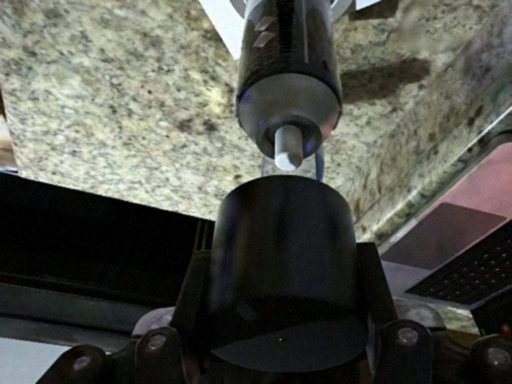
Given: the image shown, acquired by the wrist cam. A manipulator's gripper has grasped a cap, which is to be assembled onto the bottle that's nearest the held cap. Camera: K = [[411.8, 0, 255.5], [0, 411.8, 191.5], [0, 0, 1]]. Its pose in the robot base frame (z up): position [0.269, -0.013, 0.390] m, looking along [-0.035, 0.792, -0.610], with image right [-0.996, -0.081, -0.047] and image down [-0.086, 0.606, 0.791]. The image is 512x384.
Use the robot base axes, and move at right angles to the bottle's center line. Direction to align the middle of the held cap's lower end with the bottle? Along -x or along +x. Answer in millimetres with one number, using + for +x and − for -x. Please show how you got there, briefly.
Move right ≈ 1.9 mm, along [-0.99, -0.14, 0.00]
Move to the far side ≈ 0.3 mm, along [-0.14, 0.99, 0.00]
x: 1.9 × -0.99 + 0.3 × -0.14 = -1.9 mm
=> -1.9
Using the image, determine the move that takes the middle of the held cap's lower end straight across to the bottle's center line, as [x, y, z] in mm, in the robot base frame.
[-1.9, 0.0, 0.0]
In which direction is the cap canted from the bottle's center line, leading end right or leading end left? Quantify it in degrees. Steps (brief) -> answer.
Leading end at [283, 223]
30 mm back along its center line: [283, 292]
If it were straight, that would be at [283, 297]
The difference has a component of 0.5 px right
At about 2.99 px/mm, that's 0.5 / 2.99 = 0.2 mm
Its back end leans asin(0.2 / 30) = 0° that way
=> 0 deg
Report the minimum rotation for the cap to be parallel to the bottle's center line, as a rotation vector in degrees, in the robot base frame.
[-7, -1, 0]
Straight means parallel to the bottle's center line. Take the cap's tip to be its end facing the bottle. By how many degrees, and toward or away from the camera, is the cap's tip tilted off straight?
7 degrees, away from the camera.
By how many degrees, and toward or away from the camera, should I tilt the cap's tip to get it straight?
7 degrees, toward the camera.
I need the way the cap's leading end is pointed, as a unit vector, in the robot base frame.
[-0.01, 0.12, -0.99]
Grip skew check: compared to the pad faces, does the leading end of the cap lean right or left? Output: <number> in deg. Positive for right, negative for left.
1
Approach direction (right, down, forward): [0.05, -0.79, 0.61]
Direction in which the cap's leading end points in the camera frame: [0.05, -0.71, 0.70]
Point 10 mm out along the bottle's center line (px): [288, 181]
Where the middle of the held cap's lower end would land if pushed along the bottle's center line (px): [284, 162]
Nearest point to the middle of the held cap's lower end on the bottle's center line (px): [288, 223]
